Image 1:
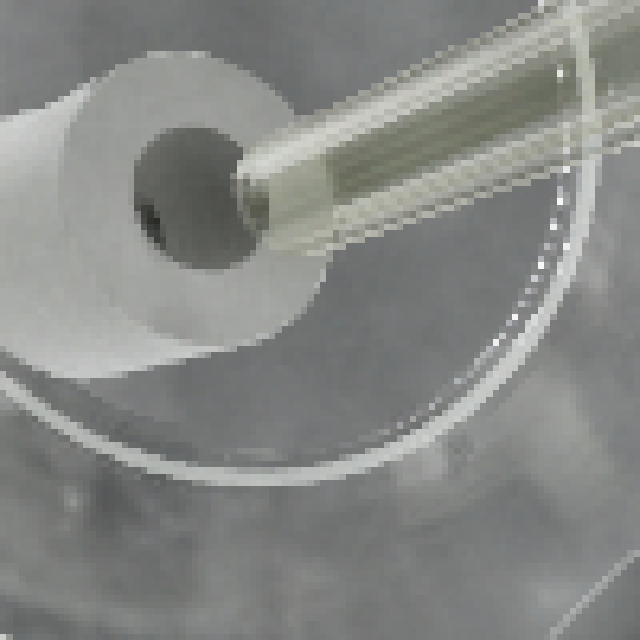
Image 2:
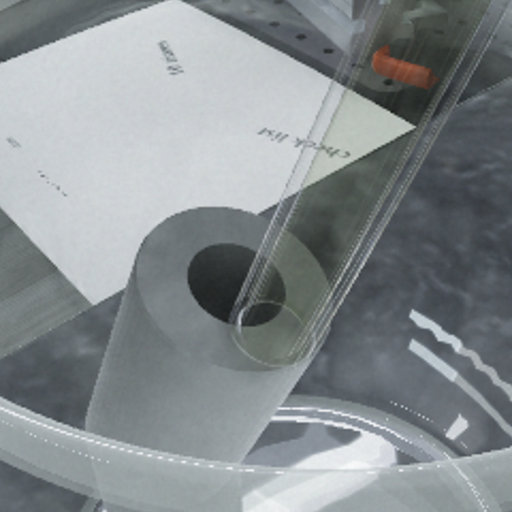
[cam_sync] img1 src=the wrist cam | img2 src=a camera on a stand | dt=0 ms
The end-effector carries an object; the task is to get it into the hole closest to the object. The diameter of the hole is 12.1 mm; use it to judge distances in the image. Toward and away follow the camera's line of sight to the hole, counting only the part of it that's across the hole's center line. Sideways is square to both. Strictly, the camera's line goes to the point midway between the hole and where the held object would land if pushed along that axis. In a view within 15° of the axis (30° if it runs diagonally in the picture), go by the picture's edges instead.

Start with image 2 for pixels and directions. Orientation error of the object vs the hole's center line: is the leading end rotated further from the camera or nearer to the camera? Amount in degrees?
1° nearer

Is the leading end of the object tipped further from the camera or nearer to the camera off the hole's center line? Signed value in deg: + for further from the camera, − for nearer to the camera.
-1

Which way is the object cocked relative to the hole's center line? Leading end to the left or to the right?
Right

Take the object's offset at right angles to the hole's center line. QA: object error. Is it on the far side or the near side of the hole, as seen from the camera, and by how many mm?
Near side, 4.8 mm

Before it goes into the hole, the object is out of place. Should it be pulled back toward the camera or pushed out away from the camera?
Pushed out
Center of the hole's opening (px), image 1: (201, 198)
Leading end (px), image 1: (291, 195)
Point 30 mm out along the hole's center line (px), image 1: (334, 145)
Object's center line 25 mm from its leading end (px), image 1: (397, 153)
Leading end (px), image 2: (272, 330)
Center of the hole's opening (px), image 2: (237, 283)
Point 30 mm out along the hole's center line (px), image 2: (329, 93)
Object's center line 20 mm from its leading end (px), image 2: (333, 210)
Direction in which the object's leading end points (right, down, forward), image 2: [-0.25, 0.60, 0.76]
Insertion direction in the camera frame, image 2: [-0.27, 0.57, 0.78]
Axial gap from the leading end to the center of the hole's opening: 1.2 mm
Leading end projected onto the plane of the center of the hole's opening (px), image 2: (268, 336)
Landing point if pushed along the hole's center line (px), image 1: (286, 197)

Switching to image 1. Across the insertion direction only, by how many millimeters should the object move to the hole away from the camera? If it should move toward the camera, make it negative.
-7.4 mm

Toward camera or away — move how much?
7.4 mm toward the camera.
